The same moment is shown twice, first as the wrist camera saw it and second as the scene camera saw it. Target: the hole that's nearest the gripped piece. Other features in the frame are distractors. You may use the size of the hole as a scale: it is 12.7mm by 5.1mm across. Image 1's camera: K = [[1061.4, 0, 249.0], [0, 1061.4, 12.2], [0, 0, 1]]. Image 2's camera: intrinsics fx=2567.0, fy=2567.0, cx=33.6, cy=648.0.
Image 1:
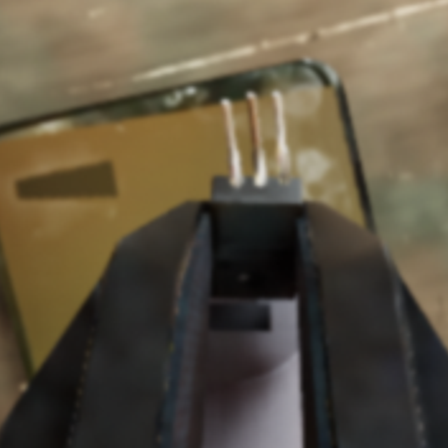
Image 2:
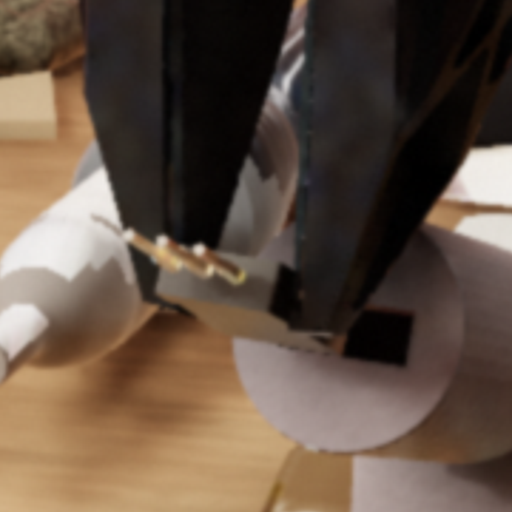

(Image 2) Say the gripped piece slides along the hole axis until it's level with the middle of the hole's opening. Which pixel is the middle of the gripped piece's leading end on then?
(309, 326)
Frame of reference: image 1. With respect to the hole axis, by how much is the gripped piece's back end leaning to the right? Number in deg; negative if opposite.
-1
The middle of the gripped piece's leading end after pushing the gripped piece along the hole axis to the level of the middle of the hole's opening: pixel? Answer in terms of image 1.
(250, 316)
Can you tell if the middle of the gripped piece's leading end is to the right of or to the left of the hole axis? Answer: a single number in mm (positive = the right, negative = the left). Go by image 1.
3.6
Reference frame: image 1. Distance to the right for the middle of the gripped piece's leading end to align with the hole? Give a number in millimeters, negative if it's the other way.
-3.6
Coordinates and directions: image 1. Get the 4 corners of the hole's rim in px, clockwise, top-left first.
(175, 302), (270, 304), (271, 331), (173, 330)
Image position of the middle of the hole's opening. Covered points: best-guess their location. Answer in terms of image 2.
(345, 329)
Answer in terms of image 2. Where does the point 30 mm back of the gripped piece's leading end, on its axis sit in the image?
(168, 241)
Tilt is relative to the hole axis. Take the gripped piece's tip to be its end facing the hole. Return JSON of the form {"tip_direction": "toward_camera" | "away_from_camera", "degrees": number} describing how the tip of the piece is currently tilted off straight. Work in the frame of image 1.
{"tip_direction": "away_from_camera", "degrees": 8}
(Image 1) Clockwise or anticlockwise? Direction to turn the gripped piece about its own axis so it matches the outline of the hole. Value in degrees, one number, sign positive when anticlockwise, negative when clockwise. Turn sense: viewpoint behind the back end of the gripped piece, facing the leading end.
1
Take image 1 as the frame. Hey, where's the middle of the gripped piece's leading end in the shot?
(250, 285)
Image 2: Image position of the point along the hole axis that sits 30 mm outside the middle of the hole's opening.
(218, 303)
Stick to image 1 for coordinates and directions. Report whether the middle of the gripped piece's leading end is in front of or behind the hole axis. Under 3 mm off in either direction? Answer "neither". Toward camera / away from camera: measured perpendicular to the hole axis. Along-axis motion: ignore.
neither
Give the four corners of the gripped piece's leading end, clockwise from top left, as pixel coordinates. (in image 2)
(236, 288), (355, 309), (343, 356), (224, 335)
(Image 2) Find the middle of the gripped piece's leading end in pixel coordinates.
(289, 322)
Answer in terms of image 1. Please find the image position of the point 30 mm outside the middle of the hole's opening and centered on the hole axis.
(223, 121)
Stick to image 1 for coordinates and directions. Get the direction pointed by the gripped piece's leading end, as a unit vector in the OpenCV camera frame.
[0.00, 0.82, 0.57]
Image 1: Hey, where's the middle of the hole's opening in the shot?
(222, 316)
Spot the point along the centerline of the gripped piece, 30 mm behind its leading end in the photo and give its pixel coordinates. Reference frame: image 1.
(251, 106)
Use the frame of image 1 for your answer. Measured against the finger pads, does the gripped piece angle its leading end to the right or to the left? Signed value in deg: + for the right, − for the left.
-1
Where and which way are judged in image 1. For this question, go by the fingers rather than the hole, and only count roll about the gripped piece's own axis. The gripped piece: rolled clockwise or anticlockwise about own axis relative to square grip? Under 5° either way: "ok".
ok
